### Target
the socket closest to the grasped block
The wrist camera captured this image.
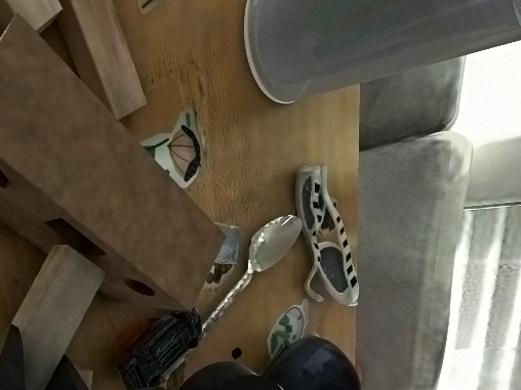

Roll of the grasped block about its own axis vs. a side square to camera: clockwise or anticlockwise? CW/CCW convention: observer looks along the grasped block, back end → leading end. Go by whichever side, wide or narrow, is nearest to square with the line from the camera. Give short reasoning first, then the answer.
Across its leading end, its midline runs from (59, 244) to (99, 272)
Square to the camera, that would run from (56, 246) to (103, 271)
So it's rolled about 26° clockwise
=> Clockwise
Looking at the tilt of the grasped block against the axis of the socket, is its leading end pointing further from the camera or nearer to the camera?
Nearer
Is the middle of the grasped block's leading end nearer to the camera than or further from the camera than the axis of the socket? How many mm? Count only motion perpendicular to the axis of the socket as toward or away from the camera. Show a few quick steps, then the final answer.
Leading end at (80, 258), socket at (75, 238)
Gap along the axis ≈ 3.1 mm
Pushed straight in, it lands at (83, 253)
Its miss has a component of 9.3 px further from the camera
Scale that way ≈ 0.73 px/mm
Offset = 9.3 / 0.73 = 12.7 mm
=> 12.7 mm further
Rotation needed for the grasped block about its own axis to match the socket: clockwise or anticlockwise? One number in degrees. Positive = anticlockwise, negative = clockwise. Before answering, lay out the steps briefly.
Across its leading end, its midline runs from (59, 244) to (99, 272)
Matched to the socket, that would run from (60, 244) to (98, 272)
So it's rolled about 1° anticlockwise
=> -1
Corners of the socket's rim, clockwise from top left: (42, 222), (61, 217), (108, 255), (87, 255)
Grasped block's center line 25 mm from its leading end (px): (54, 306)
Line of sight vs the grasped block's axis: 76°
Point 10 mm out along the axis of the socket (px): (65, 258)
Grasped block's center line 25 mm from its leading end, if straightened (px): (55, 306)
